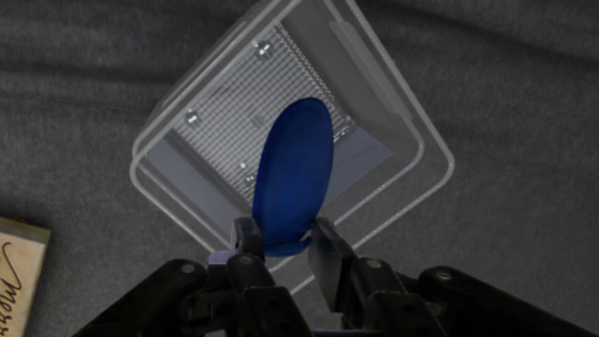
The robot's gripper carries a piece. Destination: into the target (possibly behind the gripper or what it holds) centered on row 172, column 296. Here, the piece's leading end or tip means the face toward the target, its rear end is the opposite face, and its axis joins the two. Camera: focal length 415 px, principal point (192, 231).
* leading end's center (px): (291, 183)
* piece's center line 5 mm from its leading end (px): (294, 187)
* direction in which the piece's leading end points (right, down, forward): [0.00, -0.44, 0.90]
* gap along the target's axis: 5.1 mm
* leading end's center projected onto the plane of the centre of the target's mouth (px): (288, 178)

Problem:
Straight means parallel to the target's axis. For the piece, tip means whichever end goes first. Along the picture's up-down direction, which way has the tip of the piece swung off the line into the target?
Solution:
Downward

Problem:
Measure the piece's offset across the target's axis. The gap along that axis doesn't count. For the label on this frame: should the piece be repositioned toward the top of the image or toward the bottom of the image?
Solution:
Top

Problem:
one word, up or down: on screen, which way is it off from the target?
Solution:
down

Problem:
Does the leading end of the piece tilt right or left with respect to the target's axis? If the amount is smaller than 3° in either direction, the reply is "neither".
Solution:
right

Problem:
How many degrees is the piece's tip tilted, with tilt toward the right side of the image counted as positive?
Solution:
4°
